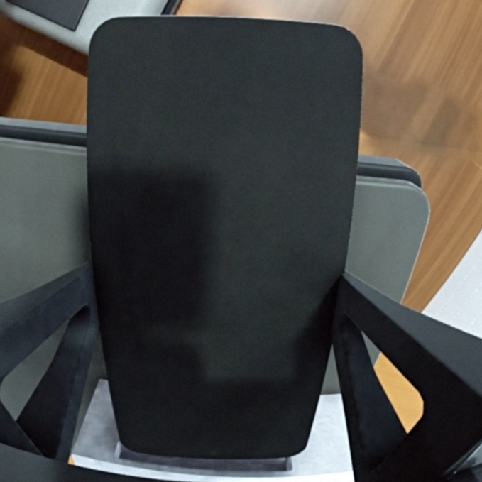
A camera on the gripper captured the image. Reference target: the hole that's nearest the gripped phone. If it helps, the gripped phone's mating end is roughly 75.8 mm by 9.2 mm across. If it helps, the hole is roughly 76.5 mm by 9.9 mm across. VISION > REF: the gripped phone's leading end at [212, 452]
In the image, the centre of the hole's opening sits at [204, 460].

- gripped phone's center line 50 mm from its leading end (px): [215, 371]
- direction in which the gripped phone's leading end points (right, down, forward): [-0.04, 0.99, 0.12]
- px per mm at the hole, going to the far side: 1.8

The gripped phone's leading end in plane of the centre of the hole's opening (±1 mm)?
no
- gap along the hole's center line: 8.0 mm
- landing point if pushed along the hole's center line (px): [211, 460]
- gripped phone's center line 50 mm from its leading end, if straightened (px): [223, 381]
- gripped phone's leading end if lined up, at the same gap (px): [205, 452]

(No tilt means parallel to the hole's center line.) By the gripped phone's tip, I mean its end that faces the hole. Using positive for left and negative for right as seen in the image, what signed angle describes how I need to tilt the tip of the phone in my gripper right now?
3.6°

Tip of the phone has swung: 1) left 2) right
2

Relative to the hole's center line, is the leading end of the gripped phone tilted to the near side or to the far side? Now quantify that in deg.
near side, 5.4°

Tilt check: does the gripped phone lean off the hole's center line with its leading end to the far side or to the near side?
near side
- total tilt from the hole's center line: 6.5°
